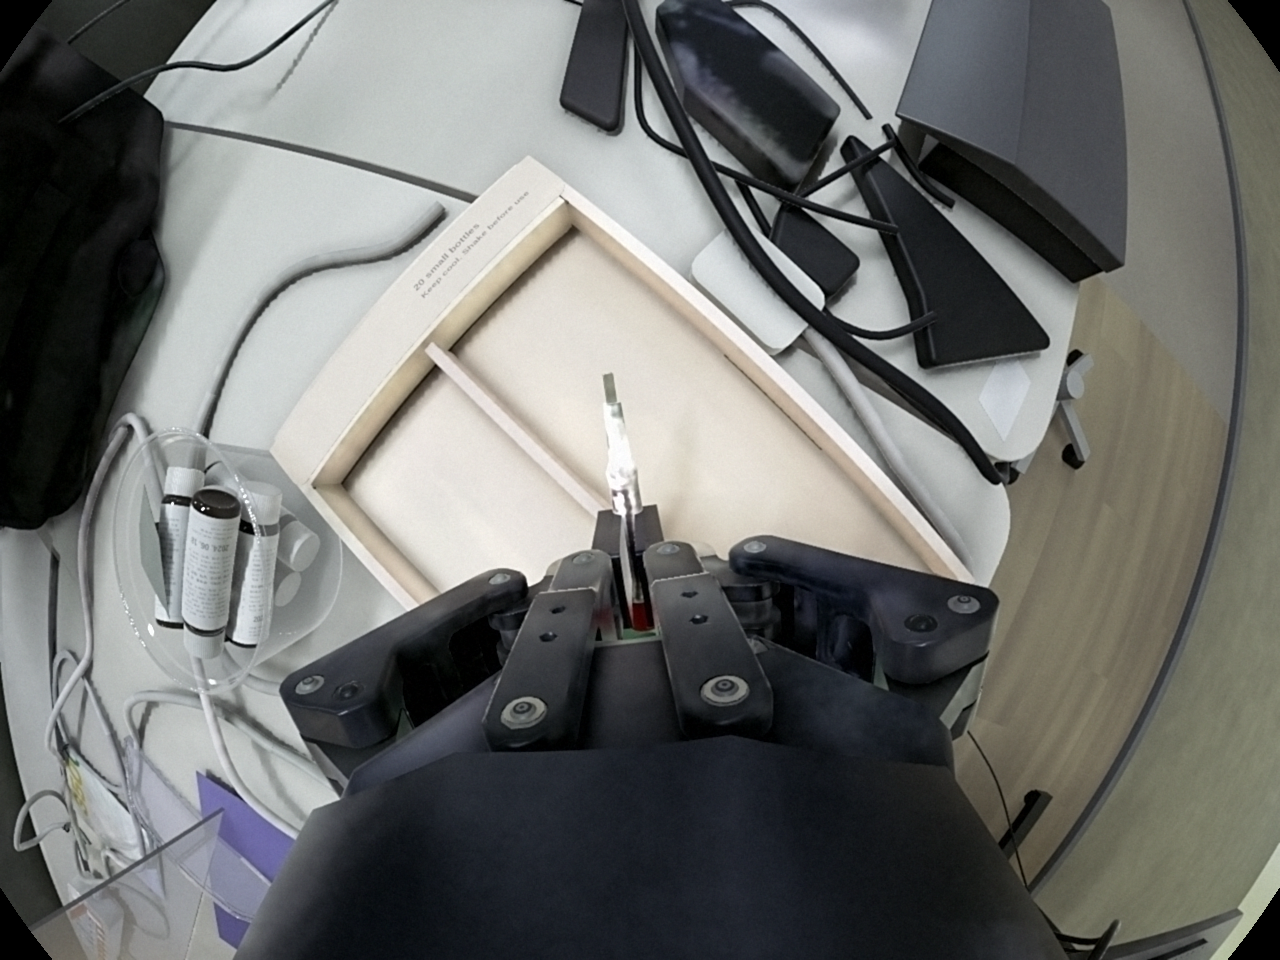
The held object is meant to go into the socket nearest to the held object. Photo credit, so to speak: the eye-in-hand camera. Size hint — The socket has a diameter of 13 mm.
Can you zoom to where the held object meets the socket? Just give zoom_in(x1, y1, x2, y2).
zoom_in(530, 500, 720, 690)
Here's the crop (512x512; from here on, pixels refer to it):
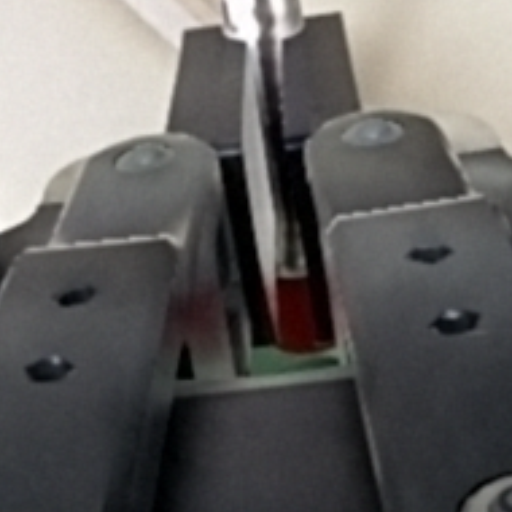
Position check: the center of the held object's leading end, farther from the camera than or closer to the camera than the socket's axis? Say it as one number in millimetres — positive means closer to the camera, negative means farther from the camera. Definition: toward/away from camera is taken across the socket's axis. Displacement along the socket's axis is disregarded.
3.3
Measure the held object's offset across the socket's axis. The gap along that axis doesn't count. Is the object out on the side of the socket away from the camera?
No
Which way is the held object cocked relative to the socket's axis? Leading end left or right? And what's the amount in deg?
0°
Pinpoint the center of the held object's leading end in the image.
(311, 338)
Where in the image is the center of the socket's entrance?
(318, 385)
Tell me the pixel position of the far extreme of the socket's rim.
(314, 357)
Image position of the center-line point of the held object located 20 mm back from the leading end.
(289, 193)
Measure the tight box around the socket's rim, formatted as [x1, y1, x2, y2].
[266, 356, 369, 415]
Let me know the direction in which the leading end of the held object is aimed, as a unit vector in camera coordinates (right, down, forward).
[0.13, 0.95, 0.28]
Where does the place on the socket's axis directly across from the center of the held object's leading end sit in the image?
(308, 324)
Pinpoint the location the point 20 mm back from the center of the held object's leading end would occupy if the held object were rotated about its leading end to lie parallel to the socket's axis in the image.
(289, 193)
